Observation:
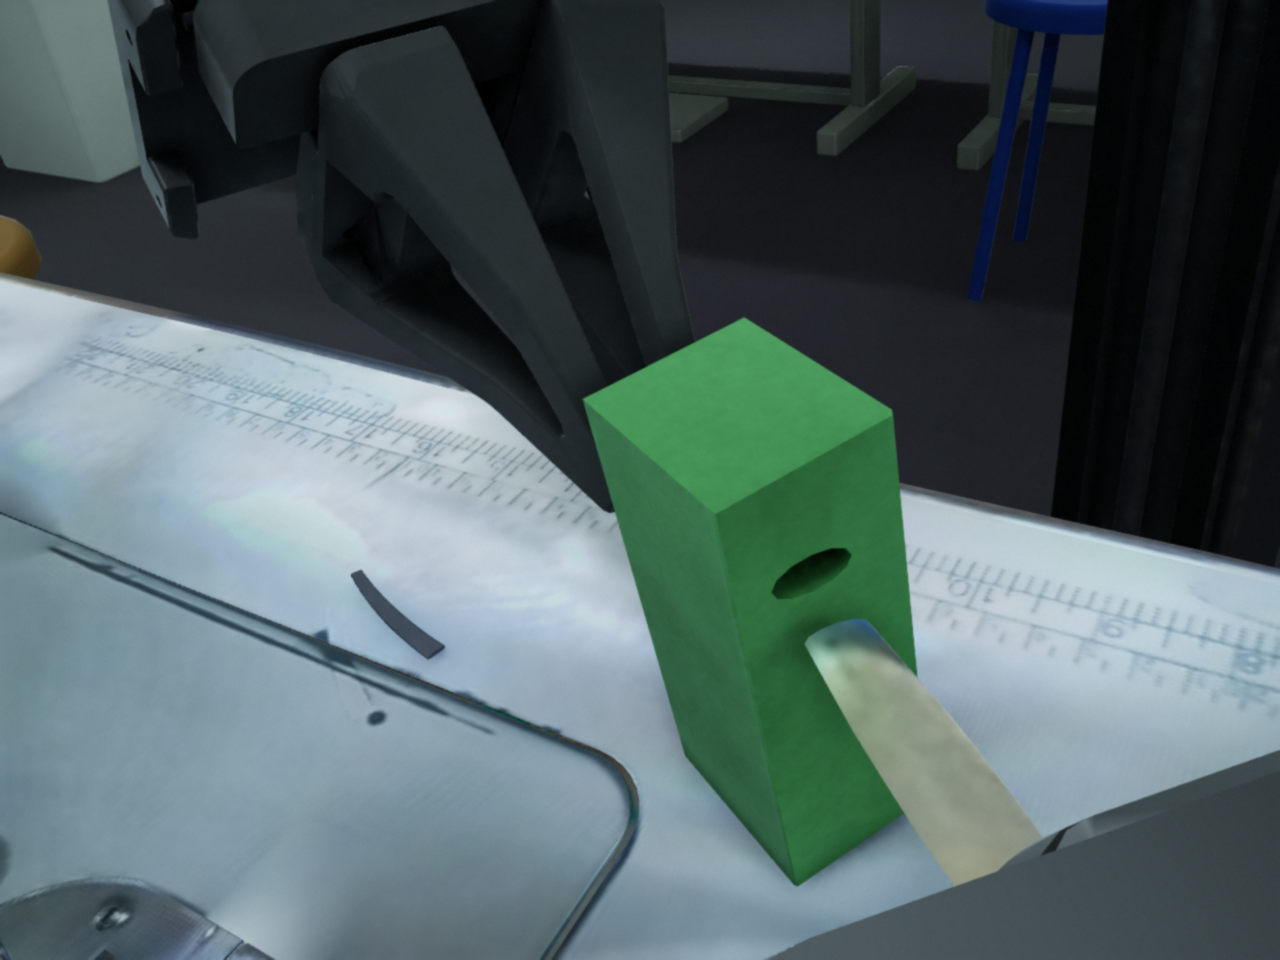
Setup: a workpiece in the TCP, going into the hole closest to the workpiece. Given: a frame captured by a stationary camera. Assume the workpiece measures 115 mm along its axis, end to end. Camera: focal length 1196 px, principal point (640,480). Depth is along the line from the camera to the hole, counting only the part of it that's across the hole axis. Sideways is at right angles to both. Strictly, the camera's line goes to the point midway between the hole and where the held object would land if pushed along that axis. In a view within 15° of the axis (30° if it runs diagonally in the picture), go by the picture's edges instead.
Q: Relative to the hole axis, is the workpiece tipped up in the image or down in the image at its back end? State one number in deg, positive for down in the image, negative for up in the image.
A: 10
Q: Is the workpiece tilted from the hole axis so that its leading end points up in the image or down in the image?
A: Up
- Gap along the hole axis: 5.3 mm
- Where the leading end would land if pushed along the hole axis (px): (813,612)
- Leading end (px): (837,633)
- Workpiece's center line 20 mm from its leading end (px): (907,732)
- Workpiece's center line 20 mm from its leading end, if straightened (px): (934,719)
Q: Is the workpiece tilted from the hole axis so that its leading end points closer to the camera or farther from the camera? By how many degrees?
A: 6° farther
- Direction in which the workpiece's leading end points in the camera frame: [-0.32, -0.53, 0.79]
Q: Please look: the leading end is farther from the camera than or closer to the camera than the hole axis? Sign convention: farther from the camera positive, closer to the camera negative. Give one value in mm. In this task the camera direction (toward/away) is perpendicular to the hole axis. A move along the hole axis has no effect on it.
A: 6.2
